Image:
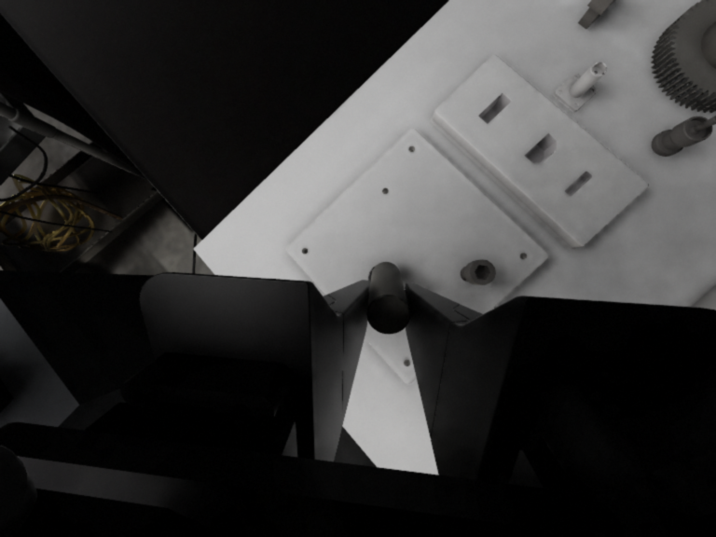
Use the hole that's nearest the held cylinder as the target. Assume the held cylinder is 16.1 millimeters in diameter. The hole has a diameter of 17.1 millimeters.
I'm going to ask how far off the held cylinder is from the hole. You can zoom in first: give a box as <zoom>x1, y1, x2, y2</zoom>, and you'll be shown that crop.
<zoom>330, 210, 470, 350</zoom>
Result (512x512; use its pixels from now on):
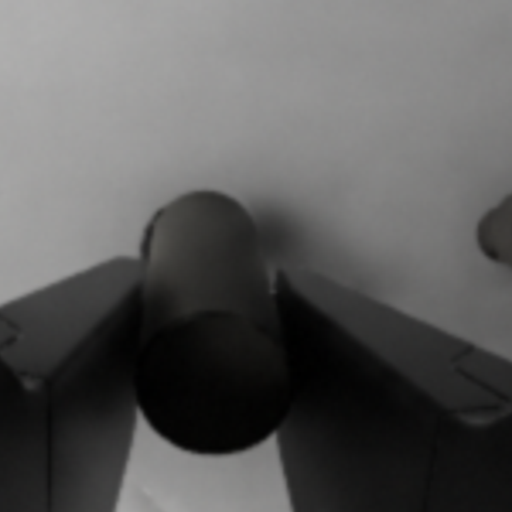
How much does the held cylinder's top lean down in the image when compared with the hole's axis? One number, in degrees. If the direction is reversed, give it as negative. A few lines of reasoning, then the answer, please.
Leading end at (204, 240)
30 mm back along its center line: (209, 314)
If it were straight, that would be at (209, 232)
The difference has a component of 81.8 px down in the image
At about 8.27 px/mm, that's 81.8 / 8.27 = 9.9 mm
Its top leans asin(9.9 / 30) = 19° that way, so its leading end points up in the image
Answer: 19
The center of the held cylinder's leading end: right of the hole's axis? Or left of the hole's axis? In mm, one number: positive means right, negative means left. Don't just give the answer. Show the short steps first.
Leading end at (204, 240), hole at (194, 250)
Gap along the axis ≈ 6.9 mm
Pushed straight in, it lands at (203, 241)
Its miss has a component of 8.9 px right
Scale that way ≈ 6.17 px/mm
Offset = 8.9 / 6.17 = 1.4 mm
Answer: 1.4
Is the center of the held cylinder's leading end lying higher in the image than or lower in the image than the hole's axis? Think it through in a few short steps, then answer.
Leading end at (204, 240), hole at (194, 250)
Gap along the axis ≈ 6.9 mm
Pushed straight in, it lands at (203, 241)
Its miss has a component of 9.0 px up in the image
Scale that way ≈ 6.14 px/mm
Offset = 9.0 / 6.14 = 1.5 mm
Answer: Higher
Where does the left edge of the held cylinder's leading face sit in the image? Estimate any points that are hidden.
(152, 240)
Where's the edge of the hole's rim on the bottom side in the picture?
(194, 303)
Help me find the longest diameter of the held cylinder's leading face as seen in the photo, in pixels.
105
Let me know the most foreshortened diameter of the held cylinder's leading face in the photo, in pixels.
98
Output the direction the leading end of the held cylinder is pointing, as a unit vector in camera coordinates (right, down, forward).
[0.09, -0.27, 0.96]
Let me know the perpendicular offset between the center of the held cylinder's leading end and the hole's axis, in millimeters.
2.1
